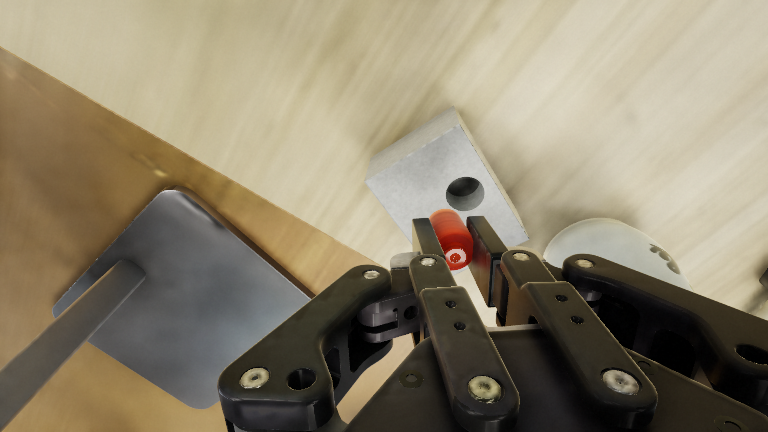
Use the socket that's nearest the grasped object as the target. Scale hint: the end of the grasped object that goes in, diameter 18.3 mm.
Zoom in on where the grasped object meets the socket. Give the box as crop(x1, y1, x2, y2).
crop(370, 120, 520, 270)
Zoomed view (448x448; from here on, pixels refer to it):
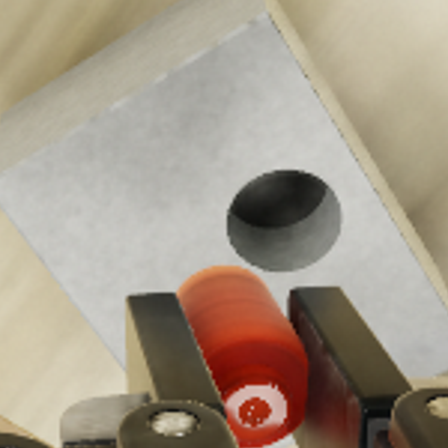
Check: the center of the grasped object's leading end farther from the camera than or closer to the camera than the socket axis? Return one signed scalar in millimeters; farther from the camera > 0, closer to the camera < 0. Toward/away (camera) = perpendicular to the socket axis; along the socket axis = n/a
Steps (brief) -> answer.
Leading end at (220, 309), socket at (283, 222)
Gap along the axis ≈ 23.8 mm
Pushed straight in, it lands at (212, 238)
Its miss has a component of 4.0 px farther from the camera
Scale that way ≈ 5.29 px/mm
Offset = 4.0 / 5.29 = 0.8 mm
=> 0.8
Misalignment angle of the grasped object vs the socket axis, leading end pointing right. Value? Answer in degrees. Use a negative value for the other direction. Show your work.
Leading end at (220, 309)
20 mm back along its center line: (243, 379)
If it were straight, that would be at (229, 381)
The difference has a component of 14.8 px right
At about 7.31 px/mm, that's 14.8 / 7.31 = 2.0 mm
Its tail end leans asin(2.0 / 20) = 6° that way, so its leading end points left
=> -6
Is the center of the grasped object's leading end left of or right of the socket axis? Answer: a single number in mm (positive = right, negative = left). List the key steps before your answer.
Leading end at (220, 309), socket at (283, 222)
Gap along the axis ≈ 23.8 mm
Pushed straight in, it lands at (212, 238)
Its miss has a component of 72.9 px left
Scale that way ≈ 6.02 px/mm
Offset = 72.9 / 6.02 = 12.1 mm
=> -12.1
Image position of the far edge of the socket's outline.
(291, 271)
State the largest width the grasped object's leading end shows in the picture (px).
105
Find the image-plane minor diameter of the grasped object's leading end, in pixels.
89
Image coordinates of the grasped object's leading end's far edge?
(228, 352)
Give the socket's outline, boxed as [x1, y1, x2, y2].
[226, 169, 341, 272]
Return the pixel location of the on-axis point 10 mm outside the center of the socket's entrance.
(290, 249)
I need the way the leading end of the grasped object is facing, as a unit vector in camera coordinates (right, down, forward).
[-0.03, -0.47, 0.88]
